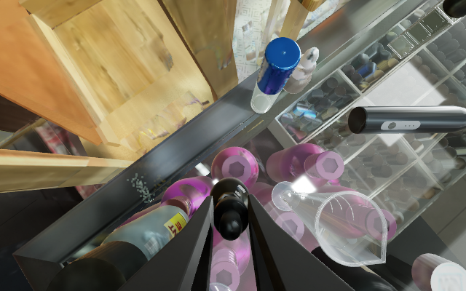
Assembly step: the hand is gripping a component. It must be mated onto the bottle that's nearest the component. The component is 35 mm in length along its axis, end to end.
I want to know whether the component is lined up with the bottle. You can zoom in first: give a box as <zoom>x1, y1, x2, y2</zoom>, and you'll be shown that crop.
<zoom>190, 150, 290, 250</zoom>
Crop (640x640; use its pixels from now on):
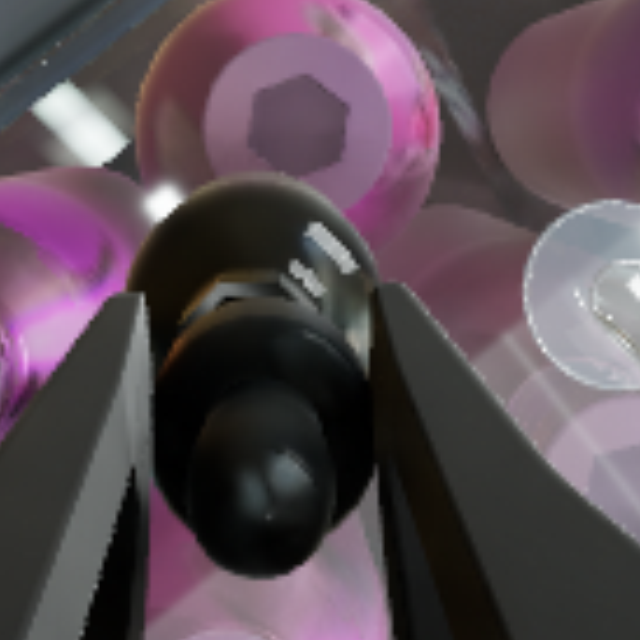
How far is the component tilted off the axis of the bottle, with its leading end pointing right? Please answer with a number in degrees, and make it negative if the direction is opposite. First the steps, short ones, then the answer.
Leading end at [263, 403]
30 mm back along its center line: [260, 499]
If it were straight, that would be at [261, 496]
The difference has a component of 1.7 px left
At about 12.97 px/mm, that's 1.7 / 12.97 = 0.1 mm
Its back end leans asin(0.1 / 30) = 0° that way
Answer: 0
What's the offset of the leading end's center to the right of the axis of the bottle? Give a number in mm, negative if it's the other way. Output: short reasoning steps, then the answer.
Leading end at [263, 403], bottle at [250, 356]
Gap along the axis ≈ 8.1 mm
Pushed straight on, it lands at [263, 386]
Its miss has a component of 13.4 px right
Scale that way ≈ 9.1 px/mm
Offset = 13.4 / 9.1 = 1.5 mm
Answer: 1.5
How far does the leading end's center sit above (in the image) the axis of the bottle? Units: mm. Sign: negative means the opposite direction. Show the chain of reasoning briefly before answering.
Leading end at [263, 403], bottle at [250, 356]
Gap along the axis ≈ 8.1 mm
Pushed straight on, it lands at [263, 386]
Its miss has a component of 29.8 px toward the bottom of the picture
Scale that way ≈ 9.37 px/mm
Offset = 29.8 / 9.37 = 3.2 mm
Answer: -3.2
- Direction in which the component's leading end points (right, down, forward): [0.00, 0.13, 0.99]
